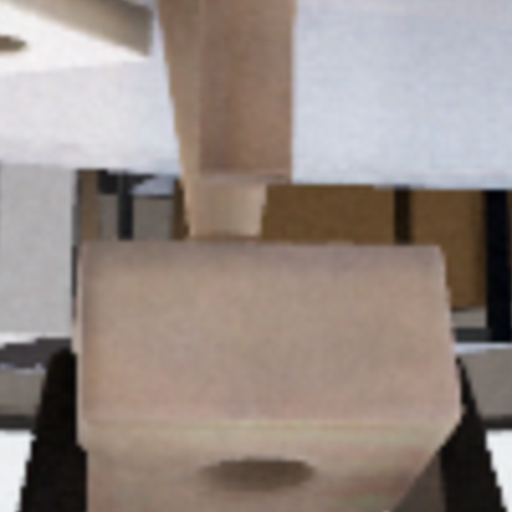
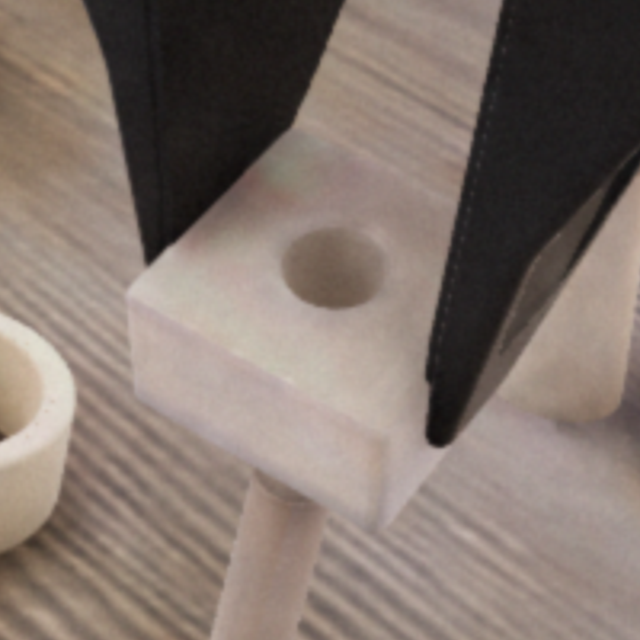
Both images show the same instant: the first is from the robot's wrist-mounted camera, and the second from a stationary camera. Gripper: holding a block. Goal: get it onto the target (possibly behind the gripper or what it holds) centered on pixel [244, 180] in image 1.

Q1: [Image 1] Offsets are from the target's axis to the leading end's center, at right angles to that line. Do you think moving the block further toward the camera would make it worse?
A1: No
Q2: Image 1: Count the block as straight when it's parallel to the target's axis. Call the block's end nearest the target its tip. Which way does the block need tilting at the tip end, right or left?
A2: Right
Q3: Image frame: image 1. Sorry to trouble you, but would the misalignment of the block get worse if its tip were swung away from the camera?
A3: Yes
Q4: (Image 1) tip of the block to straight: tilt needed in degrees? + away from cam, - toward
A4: -20°
